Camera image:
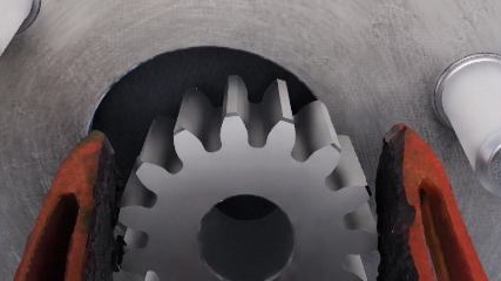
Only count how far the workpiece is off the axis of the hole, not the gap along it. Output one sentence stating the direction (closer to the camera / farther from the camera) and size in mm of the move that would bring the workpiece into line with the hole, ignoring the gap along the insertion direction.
Move it 1.0 mm farther from the camera.

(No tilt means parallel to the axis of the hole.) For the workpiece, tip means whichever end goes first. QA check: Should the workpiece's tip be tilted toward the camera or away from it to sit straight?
The tip should be tilted 12° toward the camera.

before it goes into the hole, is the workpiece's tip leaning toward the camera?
no

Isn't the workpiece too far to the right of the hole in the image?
Yes

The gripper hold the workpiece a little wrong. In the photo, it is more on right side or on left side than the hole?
Right side
